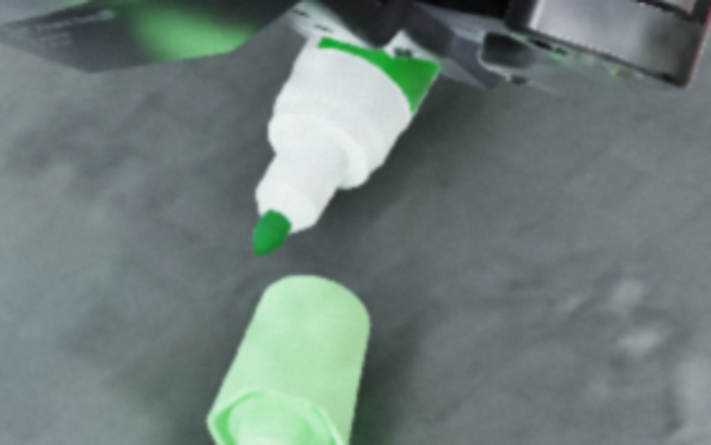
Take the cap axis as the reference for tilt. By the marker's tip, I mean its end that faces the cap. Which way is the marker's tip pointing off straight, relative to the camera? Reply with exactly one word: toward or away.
away
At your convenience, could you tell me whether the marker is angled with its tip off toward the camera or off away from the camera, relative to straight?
Away
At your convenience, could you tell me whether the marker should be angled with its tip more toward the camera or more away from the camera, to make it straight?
Toward
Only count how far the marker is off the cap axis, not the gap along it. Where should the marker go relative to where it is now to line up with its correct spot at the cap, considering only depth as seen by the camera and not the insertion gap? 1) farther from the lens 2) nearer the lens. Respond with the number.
1
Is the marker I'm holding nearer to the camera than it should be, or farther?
It's nearer than it should be.
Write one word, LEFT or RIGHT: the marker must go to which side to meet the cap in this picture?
RIGHT
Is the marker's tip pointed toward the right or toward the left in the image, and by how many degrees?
Toward the left, 10°
